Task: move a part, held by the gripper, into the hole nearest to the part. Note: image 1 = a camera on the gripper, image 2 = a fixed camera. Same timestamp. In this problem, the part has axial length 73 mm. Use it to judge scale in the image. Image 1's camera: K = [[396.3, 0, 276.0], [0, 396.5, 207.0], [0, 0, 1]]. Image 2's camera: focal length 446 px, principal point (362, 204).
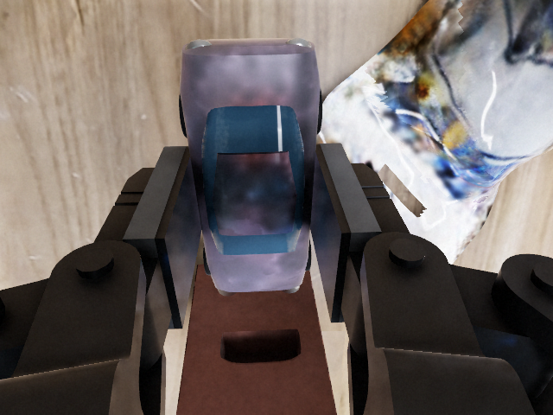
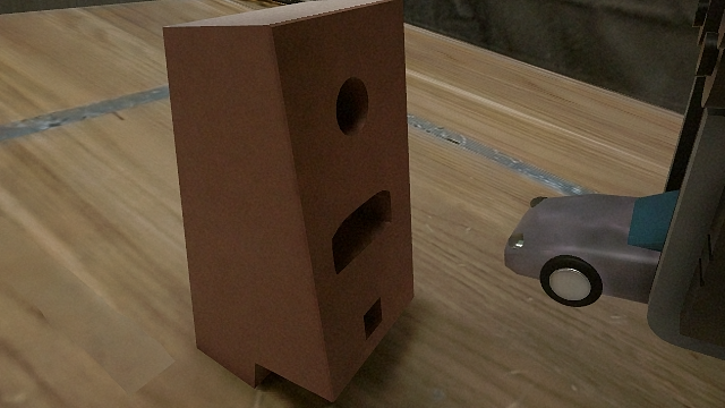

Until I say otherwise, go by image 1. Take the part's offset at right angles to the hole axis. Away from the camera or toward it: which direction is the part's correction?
Away from the camera.
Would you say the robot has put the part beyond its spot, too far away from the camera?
No
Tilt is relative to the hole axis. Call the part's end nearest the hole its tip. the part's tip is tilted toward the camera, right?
no
